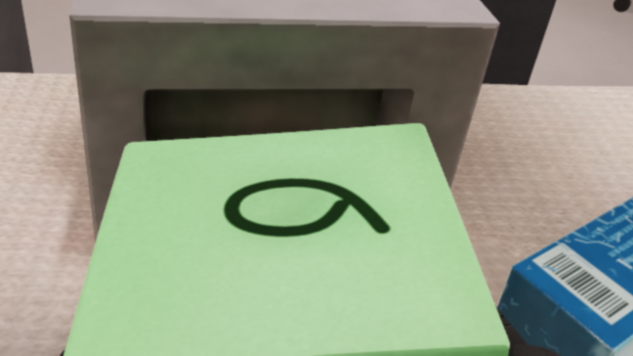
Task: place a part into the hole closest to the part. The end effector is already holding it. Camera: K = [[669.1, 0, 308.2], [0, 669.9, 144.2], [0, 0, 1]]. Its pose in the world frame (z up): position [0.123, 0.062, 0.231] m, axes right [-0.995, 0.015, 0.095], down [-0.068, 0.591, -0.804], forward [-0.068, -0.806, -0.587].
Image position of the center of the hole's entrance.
(273, 193)
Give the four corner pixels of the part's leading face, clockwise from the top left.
(123, 138), (423, 120), (410, 325), (166, 342)
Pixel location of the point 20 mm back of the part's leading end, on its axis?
(285, 296)
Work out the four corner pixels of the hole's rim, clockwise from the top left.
(139, 89), (415, 88), (373, 270), (149, 283)
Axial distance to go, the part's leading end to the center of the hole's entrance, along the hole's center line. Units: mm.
28.4 mm
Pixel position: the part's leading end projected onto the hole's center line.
(287, 261)
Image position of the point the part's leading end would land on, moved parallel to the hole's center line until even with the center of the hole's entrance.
(269, 174)
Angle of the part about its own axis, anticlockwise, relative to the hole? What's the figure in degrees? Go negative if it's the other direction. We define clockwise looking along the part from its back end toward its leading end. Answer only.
7.4
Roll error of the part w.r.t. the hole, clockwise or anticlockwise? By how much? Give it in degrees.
anticlockwise, 7.4°
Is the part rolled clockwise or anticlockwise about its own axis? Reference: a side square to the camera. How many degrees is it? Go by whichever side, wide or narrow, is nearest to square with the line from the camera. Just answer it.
anticlockwise, 1.2°
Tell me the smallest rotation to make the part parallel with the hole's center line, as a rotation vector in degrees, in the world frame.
[-5, -1, 7]
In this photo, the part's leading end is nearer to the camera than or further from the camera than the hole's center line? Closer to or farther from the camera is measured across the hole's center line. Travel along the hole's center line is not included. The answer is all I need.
nearer
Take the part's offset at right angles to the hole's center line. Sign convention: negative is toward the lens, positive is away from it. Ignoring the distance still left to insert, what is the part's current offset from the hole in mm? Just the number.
-7.6
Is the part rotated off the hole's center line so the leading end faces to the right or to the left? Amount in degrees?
right, 5.8°
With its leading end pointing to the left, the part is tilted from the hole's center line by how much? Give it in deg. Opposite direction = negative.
-5.8
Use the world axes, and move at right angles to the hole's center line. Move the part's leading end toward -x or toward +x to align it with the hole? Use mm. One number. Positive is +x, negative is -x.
-1.7
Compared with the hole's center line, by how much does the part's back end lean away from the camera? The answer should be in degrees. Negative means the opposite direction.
-6.0
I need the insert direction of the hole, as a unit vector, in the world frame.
[0.16, -0.99, 0.00]
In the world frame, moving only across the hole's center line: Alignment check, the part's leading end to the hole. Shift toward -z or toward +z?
-z
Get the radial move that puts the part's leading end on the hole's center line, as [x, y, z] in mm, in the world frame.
[-1.7, -0.3, -7.4]
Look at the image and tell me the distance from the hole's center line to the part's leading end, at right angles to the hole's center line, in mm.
7.6 mm
